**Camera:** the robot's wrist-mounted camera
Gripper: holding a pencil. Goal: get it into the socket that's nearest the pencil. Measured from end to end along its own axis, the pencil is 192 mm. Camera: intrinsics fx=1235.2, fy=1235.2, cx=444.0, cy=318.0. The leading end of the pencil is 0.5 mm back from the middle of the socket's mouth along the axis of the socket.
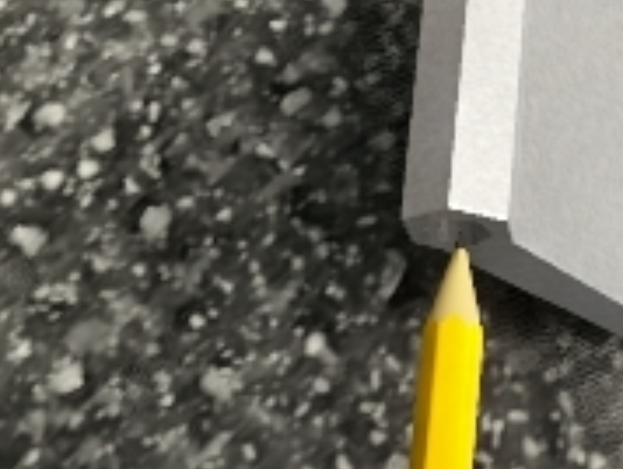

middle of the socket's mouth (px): (458, 232)
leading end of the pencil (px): (462, 230)
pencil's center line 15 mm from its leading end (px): (452, 338)
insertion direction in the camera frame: [0.08, -0.95, 0.31]
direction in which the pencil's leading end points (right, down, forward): [0.09, -0.92, 0.39]
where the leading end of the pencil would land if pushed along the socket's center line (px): (462, 227)
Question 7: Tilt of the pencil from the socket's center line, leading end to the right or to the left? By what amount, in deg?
0 degrees
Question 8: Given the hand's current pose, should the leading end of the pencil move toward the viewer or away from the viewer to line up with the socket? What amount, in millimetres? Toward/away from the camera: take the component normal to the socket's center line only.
1.7 mm away
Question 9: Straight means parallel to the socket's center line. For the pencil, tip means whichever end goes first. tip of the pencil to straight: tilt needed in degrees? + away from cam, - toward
-5°
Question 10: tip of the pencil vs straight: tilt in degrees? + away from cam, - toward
+5°
